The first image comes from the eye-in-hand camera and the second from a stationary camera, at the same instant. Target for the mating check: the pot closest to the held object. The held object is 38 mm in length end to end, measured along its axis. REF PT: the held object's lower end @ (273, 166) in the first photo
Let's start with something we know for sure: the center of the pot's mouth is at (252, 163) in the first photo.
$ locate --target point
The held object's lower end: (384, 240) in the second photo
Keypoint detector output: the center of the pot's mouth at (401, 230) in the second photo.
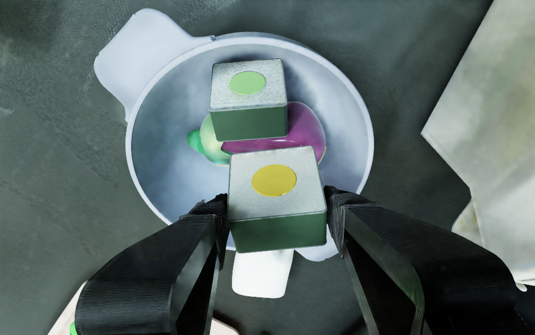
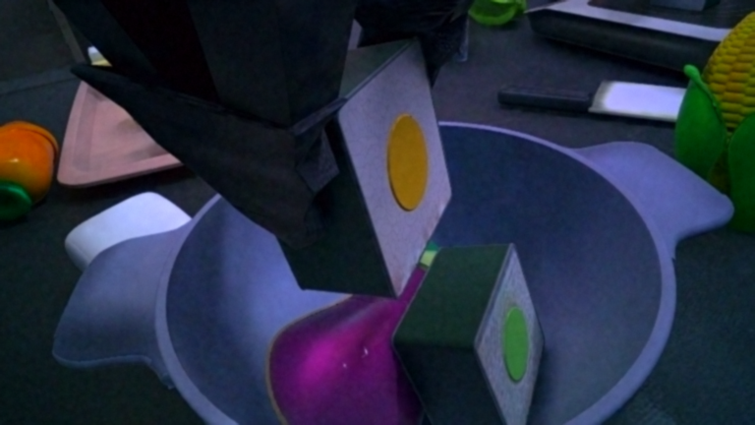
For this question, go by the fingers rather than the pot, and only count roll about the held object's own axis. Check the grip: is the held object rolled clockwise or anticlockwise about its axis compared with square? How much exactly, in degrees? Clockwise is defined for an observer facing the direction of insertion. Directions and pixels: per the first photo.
5 degrees anticlockwise

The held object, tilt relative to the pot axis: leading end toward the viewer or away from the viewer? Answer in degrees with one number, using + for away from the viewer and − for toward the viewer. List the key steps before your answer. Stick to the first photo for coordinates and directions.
Leading end at (273, 166)
30 mm back along its center line: (277, 217)
If it were straight, that would be at (277, 207)
The difference has a component of 10.7 px away from the viewer
At about 1.95 px/mm, that's 10.7 / 1.95 = 5.5 mm
Its back end leans asin(5.5 / 30) = 11° that way, so its leading end points toward the viewer
Final answer: -11

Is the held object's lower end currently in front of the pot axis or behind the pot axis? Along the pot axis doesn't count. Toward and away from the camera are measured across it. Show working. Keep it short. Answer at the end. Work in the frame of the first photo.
The first photo: leading end at (273, 166), pot at (252, 163)
The second photo: leading end at (384, 240), pot at (401, 230)
Let g be the gap along the axis, d the offset away from the first photo's camera, and s the offset to the right in the first photo
s ≈ 10.2 mm
In the first photo it looks 1.2 mm out along the axis: 0.53 g + 0.85 d - 0.05 s = 1.2
In the second photo it looks -1.9 mm out along the axis: 0.78 g + 0.3 d - 0.55 s = -1.9
Solving: g = 5.2 mm, d = -1.3 mm
Final answer: in front

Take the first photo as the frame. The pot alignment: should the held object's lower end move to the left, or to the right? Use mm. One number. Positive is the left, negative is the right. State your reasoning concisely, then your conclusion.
Leading end at (273, 166), pot at (252, 163)
Gap along the axis ≈ 5.1 mm
Pushed straight in, it lands at (273, 161)
Its miss has a component of 21.3 px to the right
Scale that way ≈ 2.1 px/mm
Offset = 21.3 / 2.1 = 10.1 mm
Final answer: 10.1
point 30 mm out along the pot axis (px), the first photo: (252, 203)
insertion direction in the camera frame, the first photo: [-0.03, -0.54, 0.84]
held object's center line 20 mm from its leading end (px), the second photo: (358, 161)
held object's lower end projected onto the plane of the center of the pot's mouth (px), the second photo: (386, 258)

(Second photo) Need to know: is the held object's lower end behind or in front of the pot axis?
in front

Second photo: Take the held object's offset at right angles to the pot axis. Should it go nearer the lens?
No
